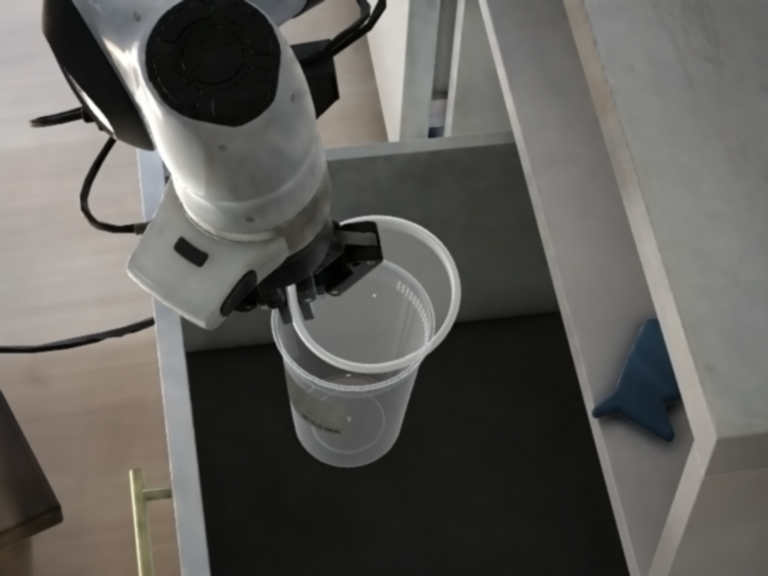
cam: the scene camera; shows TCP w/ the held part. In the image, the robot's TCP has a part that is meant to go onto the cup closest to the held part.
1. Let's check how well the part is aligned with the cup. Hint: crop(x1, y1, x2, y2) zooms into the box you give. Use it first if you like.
crop(160, 160, 500, 500)
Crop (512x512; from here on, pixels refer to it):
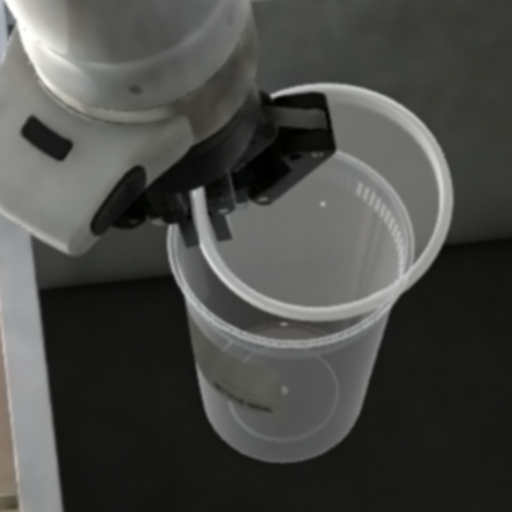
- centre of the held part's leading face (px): (323, 204)
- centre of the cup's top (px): (291, 241)
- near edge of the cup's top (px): (285, 346)
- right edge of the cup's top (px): (415, 247)
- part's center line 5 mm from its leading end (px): (322, 199)
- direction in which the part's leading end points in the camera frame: [0.08, 0.42, 0.91]
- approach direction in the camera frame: [-0.04, 0.58, 0.81]
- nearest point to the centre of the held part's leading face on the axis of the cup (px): (293, 187)
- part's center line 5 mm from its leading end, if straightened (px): (323, 197)
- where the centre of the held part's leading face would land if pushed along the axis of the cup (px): (319, 257)

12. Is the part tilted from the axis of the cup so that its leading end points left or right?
right

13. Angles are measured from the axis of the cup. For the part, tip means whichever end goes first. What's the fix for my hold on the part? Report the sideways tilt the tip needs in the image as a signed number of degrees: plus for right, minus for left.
-6°

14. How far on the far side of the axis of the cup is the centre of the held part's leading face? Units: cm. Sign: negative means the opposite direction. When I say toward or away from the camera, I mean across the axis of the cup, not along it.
-0.85

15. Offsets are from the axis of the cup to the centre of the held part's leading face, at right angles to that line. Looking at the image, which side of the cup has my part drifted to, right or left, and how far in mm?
Right, 13.8 mm

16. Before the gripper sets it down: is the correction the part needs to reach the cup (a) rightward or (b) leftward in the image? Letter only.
b

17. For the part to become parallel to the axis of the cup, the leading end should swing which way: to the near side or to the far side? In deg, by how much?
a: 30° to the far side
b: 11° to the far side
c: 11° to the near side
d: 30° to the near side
c

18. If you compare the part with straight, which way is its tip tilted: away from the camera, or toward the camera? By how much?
Away from the camera, 11 degrees
